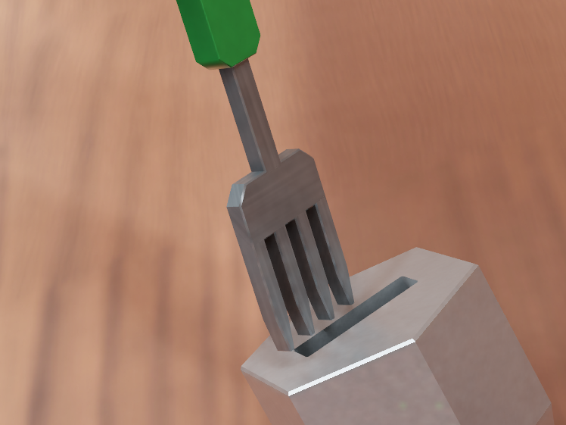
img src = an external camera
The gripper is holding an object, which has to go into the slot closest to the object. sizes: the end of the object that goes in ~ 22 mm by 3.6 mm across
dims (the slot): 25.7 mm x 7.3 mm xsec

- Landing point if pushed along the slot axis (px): [324, 339]
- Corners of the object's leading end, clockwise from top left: [276, 352], [341, 302], [356, 302], [291, 352]
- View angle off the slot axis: 69.8°
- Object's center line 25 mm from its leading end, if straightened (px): [252, 211]
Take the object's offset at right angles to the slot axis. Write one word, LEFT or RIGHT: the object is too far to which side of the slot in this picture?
LEFT
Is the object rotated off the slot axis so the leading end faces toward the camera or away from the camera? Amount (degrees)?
1.2° away
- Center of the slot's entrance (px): [355, 315]
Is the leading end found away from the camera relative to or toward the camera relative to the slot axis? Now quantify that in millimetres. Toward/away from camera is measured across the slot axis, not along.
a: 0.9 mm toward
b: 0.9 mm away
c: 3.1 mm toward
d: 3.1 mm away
c
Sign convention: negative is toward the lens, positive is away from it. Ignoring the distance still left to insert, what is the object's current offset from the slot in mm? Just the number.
-3.1
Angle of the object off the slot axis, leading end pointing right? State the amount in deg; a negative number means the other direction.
-10.8
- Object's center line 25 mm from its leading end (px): [277, 202]
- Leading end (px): [316, 326]
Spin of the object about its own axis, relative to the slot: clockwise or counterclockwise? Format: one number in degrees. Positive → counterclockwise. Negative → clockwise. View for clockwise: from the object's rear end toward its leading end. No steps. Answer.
26.9
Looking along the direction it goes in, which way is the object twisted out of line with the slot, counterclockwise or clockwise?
It's twisted 26.9° counterclockwise out of line.
